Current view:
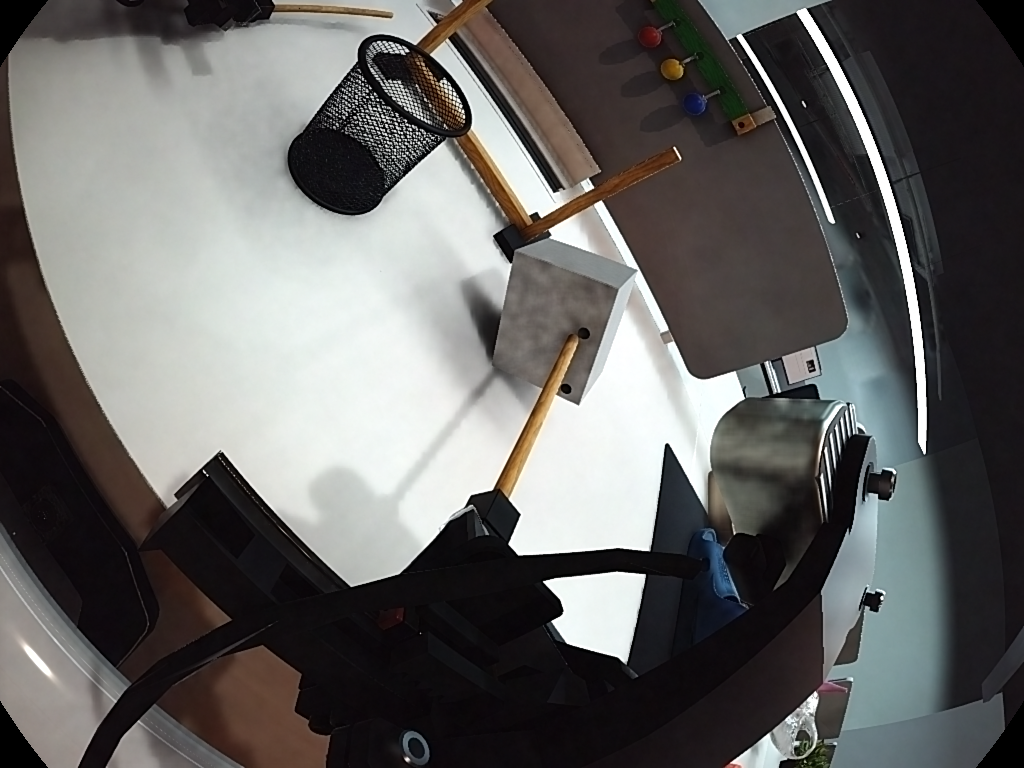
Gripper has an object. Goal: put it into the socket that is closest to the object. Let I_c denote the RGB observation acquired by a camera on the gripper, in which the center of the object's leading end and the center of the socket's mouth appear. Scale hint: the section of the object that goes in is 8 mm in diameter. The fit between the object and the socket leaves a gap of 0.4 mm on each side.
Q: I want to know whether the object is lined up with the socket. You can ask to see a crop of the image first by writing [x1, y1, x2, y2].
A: [520, 280, 620, 380]
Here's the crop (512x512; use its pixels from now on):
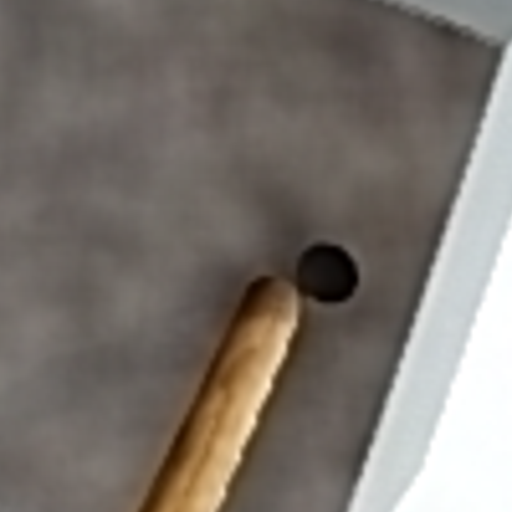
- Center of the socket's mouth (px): [327, 273]
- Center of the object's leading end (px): [274, 298]
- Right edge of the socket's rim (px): [357, 280]
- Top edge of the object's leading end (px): [276, 272]
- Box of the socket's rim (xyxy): [297, 243, 357, 303]
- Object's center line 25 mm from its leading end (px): [236, 383]
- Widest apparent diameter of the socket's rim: 64 px
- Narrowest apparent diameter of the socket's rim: 56 px
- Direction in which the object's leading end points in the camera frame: [0.32, -0.52, 0.79]
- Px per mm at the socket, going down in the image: 6.8
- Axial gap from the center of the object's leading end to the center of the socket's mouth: 2 mm
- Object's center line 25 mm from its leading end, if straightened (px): [207, 366]
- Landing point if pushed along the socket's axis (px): [279, 294]
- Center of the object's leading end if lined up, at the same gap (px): [323, 278]
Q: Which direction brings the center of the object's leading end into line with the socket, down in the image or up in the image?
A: Up
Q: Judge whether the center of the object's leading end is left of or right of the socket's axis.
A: Left
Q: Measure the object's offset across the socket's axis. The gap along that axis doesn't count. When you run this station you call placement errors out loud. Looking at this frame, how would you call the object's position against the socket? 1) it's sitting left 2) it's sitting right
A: 1
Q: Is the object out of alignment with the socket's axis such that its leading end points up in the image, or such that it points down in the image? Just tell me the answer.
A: Up
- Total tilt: 10°
